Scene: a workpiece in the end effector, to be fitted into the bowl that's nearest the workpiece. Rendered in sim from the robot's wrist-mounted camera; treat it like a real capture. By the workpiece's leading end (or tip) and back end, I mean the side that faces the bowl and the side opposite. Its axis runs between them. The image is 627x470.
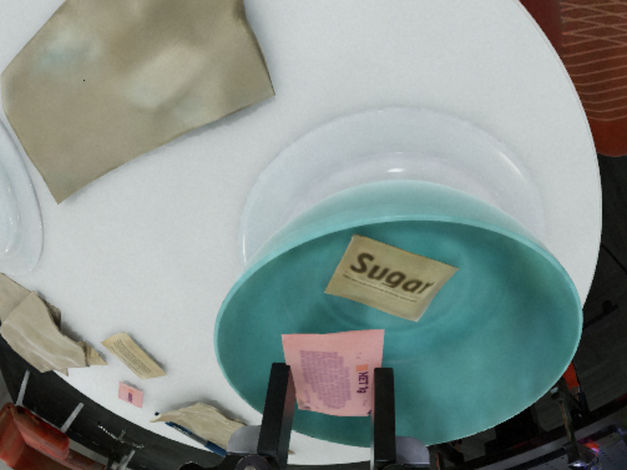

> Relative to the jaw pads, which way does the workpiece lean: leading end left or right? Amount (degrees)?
0°

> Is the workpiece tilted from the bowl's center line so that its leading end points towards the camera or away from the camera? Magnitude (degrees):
1° towards

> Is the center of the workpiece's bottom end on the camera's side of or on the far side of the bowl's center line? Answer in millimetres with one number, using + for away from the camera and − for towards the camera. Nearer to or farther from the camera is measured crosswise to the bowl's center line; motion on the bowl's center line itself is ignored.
-22

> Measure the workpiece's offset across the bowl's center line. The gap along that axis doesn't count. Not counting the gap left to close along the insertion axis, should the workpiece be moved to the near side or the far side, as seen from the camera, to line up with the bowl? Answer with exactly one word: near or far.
far
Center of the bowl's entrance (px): (401,379)
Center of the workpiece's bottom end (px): (340,372)
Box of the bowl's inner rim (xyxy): [218, 221, 577, 446]
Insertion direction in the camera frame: [0.07, -0.65, 0.76]
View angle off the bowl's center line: 58°
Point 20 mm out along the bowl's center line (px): (403,419)
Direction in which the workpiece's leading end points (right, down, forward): [0.07, -0.66, 0.75]

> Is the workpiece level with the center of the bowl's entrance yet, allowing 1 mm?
No
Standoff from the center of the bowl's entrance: 10 mm
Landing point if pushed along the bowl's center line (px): (341,352)
